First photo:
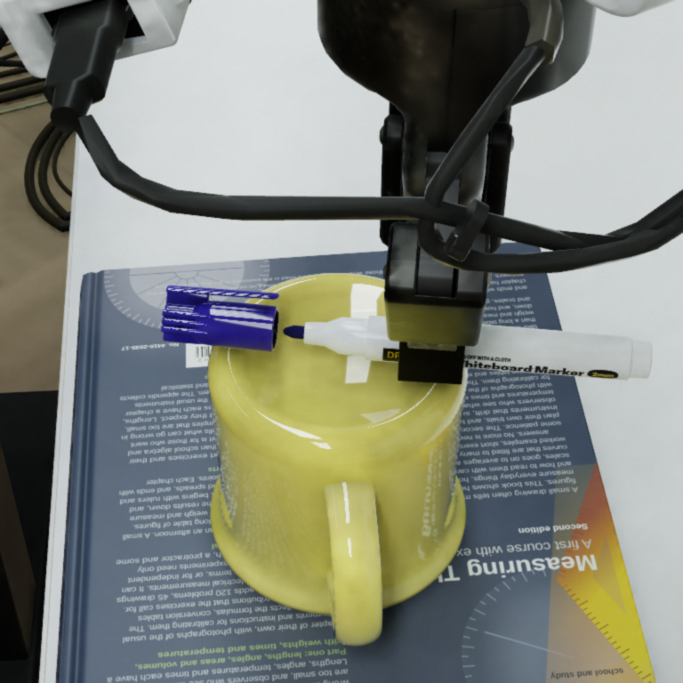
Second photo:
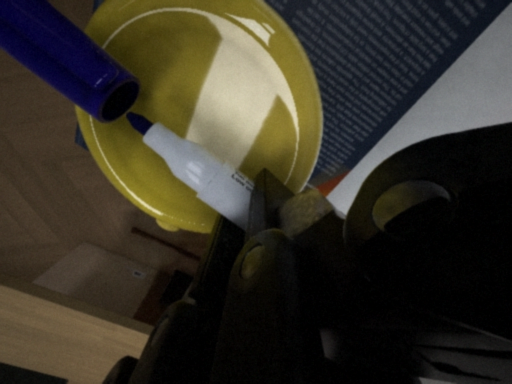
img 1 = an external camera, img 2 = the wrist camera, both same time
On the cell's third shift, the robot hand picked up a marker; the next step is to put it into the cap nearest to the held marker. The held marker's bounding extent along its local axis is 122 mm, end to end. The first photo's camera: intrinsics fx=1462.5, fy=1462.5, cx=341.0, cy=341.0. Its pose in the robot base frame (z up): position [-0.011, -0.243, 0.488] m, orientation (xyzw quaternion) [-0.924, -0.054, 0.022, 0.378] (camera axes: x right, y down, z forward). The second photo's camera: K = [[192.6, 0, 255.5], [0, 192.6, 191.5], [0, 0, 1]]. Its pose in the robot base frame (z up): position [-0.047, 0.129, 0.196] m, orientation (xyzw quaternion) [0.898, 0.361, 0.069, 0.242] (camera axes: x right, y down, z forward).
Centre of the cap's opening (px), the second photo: (121, 101)
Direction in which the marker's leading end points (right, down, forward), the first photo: [-0.99, -0.08, 0.06]
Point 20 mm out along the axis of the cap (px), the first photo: (334, 335)
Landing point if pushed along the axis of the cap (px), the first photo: (274, 330)
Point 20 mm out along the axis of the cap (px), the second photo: (183, 151)
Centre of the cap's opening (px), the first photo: (275, 329)
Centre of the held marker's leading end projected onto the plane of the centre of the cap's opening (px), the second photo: (117, 105)
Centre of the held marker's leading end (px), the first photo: (282, 330)
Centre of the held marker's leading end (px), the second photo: (126, 113)
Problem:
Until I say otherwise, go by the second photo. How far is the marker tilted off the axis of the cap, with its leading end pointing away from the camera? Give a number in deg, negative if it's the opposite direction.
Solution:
+1
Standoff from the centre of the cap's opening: 3 mm
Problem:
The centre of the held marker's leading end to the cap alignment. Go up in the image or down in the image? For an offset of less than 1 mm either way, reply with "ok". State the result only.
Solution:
Up
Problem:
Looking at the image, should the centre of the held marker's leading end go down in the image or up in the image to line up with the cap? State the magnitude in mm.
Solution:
2 mm up
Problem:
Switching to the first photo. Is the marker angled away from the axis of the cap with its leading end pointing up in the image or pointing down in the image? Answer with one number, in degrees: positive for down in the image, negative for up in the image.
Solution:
+1
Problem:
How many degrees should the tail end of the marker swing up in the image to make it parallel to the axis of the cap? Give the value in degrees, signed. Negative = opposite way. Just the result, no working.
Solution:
-1
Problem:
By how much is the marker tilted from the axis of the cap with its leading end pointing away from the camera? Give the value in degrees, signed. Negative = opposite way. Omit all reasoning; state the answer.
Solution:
0
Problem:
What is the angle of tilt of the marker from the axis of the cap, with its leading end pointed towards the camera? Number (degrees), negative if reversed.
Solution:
0
